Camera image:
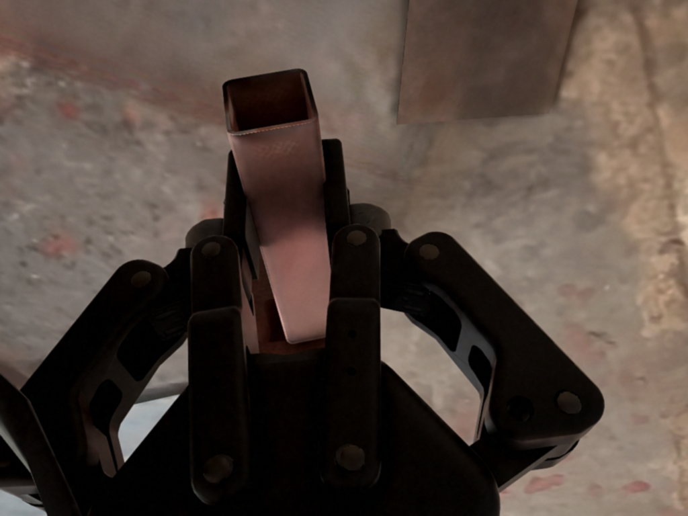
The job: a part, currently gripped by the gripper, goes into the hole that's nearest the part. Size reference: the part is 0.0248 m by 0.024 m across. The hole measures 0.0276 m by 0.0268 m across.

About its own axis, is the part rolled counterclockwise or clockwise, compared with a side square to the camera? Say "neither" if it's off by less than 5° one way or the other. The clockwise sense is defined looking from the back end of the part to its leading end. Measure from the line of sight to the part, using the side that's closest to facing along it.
neither

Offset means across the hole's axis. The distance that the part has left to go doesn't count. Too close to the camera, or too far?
Too close.

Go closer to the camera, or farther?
Farther.

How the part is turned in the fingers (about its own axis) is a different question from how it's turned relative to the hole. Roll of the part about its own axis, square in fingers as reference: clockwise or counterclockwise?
Counterclockwise

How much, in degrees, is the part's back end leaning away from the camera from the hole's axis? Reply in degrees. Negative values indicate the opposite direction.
-16

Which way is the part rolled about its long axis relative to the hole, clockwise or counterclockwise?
Counterclockwise

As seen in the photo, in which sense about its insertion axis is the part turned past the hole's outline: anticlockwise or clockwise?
anticlockwise

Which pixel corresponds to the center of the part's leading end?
(311, 314)

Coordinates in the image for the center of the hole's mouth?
(291, 317)

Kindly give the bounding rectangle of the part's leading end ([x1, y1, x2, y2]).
[279, 285, 345, 345]

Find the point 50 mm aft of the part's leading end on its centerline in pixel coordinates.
(296, 237)

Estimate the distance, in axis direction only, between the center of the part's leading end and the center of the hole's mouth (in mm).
5 mm

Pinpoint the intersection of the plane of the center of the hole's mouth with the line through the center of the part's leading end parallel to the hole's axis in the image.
(313, 322)
